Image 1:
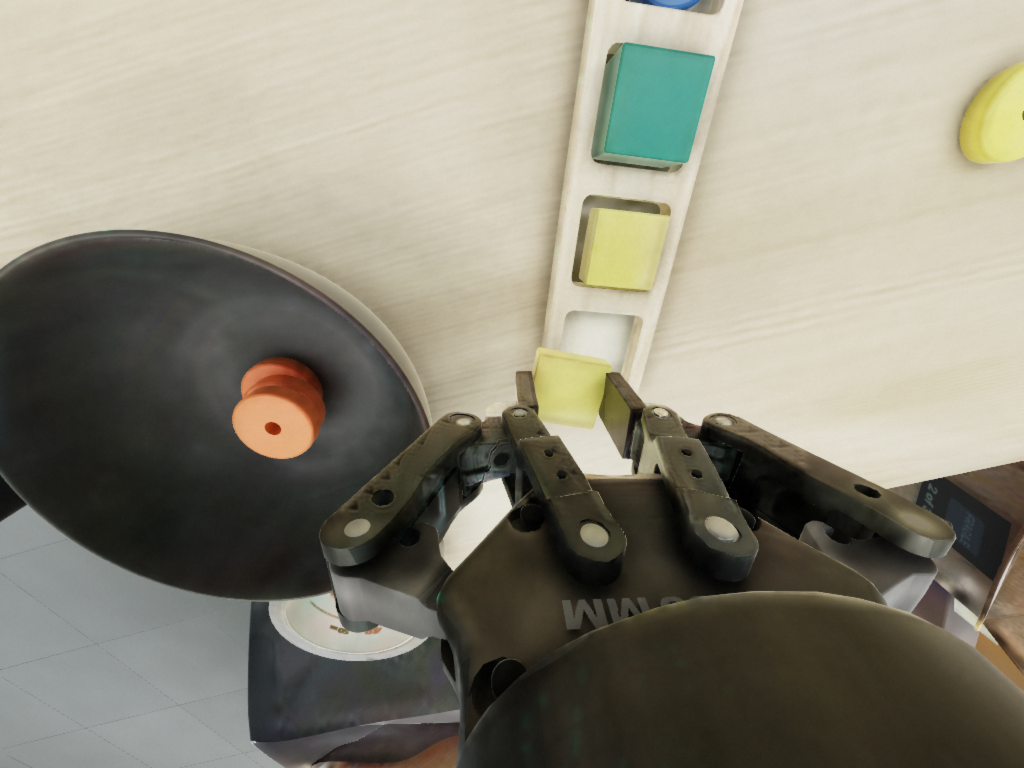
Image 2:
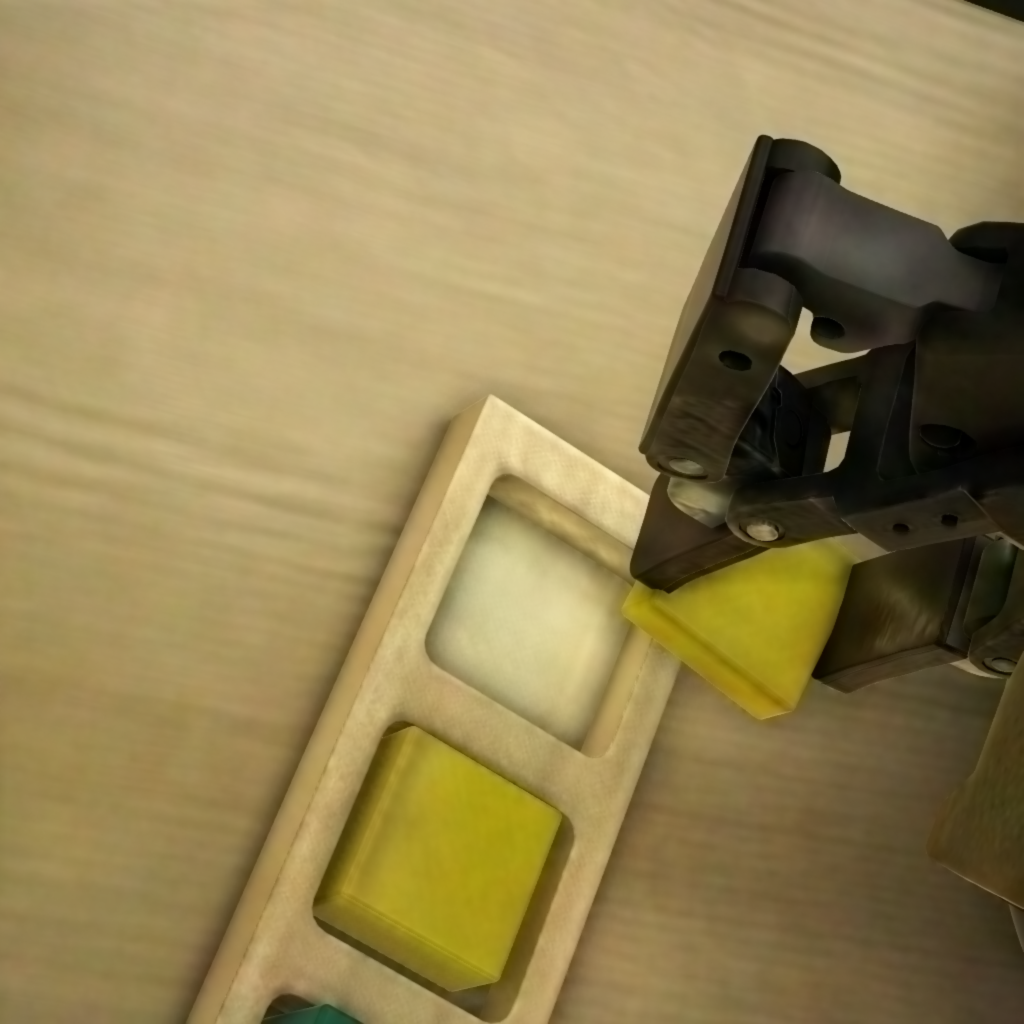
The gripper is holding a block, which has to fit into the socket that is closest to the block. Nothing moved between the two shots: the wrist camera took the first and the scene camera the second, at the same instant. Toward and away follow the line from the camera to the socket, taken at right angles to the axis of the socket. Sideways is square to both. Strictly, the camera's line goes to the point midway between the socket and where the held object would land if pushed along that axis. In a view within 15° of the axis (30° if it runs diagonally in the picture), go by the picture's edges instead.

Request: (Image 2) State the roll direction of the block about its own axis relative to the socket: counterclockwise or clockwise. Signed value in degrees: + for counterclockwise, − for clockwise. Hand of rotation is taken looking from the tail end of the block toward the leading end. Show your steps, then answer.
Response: Across its leading end, its midline runs from [656, 538] to [795, 648]
Matched to the socket, that would run from [652, 545] to [798, 640]
So it's rolled about 6° clockwise
Final answer: -6

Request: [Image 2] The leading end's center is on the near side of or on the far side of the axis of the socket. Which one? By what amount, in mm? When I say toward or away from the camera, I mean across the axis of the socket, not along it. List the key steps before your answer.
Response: Image 2: leading end at [726, 593], socket at [551, 614]
Image 1: leading end at [563, 384], socket at [598, 350]
Let g be the gap along the axis, d the offset away from image 2's camera, and s the offset downward in image 2
s ≈ 8.5 mm
In image 2 it looks 29.0 mm out along the axis: 0.54 g + 0.84 d - 0.01 s = 29.0
In image 1 it looks -21.6 mm across the axis (right is positive): -0.99 d - 0.12 s = -21.6
Solving: g = 21.5 mm, d = 20.8 mm
Final answer: Far side, 20.8 mm

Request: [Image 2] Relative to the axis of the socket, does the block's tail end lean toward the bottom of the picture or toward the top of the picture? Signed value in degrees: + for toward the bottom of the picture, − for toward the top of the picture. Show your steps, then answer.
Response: Leading end at [726, 593]
10 mm back along its center line: [759, 582]
If it were straight, that would be at [758, 580]
The difference has a component of 2.0 px toward the bottom of the picture
At about 5.93 px/mm, that's 2.0 / 5.93 = 0.3 mm
Its tail end leans asin(0.3 / 10) = 2° that way, so its leading end points toward the top of the picture
Final answer: 2

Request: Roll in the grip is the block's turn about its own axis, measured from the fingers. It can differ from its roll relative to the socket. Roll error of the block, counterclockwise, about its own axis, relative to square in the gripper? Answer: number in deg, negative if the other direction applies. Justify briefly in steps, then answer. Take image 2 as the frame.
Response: Across its leading end, its midline runs from [656, 538] to [795, 648]
Square in the fingers, that would run from [650, 552] to [800, 634]
So it's rolled about 10° clockwise
Final answer: -10

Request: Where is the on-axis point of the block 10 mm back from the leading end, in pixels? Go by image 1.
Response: [567, 393]

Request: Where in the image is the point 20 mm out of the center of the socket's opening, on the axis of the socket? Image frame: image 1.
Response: [608, 365]

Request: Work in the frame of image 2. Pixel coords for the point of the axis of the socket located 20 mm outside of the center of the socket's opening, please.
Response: [610, 588]

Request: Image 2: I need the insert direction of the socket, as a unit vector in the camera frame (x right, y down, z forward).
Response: [-0.48, 0.25, 0.84]

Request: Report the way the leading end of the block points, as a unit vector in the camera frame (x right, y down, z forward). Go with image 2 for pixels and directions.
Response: [-0.49, 0.22, 0.85]

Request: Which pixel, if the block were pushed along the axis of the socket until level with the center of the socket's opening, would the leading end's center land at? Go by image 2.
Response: [660, 620]

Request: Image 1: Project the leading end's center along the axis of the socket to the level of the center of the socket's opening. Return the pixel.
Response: [556, 366]
